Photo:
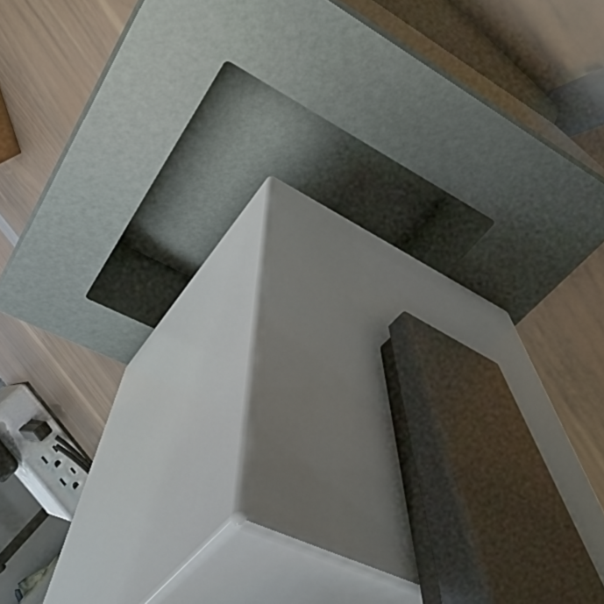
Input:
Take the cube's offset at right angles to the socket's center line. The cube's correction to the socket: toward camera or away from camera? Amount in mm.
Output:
Toward camera, 22 mm.
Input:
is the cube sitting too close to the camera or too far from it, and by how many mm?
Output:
too far from the camera, 22 mm
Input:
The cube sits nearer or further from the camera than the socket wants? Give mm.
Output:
Further, 22 mm.
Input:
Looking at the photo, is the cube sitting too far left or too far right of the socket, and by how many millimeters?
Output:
Too far right, 6 mm
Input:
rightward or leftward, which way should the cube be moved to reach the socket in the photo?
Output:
leftward
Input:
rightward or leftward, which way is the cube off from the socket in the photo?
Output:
rightward
